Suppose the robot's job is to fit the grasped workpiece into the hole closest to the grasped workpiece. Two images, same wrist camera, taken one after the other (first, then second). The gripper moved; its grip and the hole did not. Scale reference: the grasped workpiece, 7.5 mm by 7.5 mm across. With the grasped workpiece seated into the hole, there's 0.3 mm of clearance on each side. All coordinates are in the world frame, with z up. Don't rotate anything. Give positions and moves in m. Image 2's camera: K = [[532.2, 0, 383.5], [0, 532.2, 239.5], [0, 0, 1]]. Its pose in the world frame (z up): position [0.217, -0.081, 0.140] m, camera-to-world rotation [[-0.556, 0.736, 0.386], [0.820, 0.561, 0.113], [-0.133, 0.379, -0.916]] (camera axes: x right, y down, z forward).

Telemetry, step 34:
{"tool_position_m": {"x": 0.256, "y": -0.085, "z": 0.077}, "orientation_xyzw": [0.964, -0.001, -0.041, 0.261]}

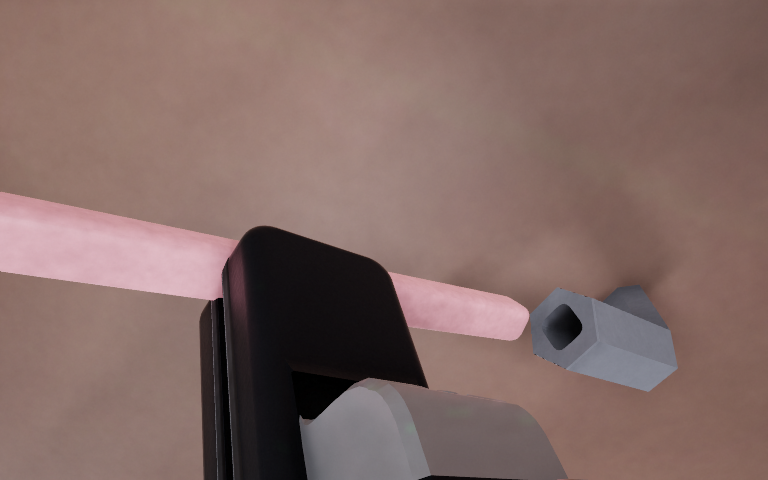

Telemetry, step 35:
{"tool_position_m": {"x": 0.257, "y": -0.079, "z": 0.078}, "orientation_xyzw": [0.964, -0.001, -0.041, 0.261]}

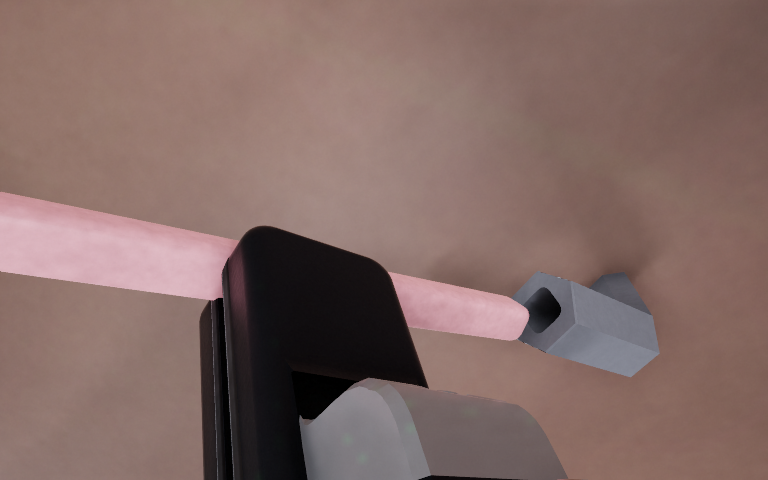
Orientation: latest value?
[0.964, -0.001, -0.041, 0.261]
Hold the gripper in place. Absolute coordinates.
{"x": 0.257, "y": -0.079, "z": 0.078}
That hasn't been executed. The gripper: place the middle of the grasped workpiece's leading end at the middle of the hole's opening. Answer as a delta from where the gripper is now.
{"x": -0.003, "y": 0.004, "z": -0.004}
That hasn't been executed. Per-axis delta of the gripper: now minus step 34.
{"x": 0.001, "y": 0.006, "z": 0.001}
